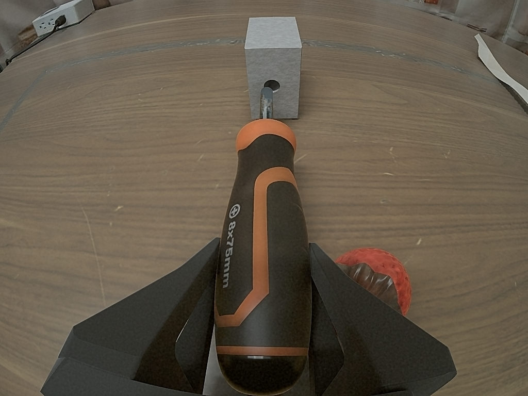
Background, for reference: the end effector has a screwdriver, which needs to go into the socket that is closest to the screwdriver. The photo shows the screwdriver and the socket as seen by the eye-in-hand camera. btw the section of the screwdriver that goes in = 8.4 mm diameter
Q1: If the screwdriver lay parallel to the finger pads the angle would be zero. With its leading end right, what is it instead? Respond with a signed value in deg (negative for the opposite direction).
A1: -2
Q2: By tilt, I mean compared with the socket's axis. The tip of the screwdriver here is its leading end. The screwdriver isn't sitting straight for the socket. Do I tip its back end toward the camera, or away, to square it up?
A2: Away
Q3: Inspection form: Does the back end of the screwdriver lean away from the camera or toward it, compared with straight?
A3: The back end leans 3° toward the camera.
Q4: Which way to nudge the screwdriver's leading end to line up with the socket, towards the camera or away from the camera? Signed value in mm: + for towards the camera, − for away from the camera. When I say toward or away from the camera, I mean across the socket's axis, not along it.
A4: 0
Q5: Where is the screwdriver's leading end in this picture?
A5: x=266, y=91
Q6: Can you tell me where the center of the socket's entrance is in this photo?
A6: x=271, y=86
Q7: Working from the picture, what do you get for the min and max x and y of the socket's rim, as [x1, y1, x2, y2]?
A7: [263, 79, 280, 92]
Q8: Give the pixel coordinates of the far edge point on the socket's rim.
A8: x=271, y=92
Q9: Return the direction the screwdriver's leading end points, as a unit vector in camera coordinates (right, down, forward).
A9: [0.01, -0.82, 0.57]
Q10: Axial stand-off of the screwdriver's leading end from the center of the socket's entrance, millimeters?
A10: 6 mm
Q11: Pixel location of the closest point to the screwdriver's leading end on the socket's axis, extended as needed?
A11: x=271, y=91
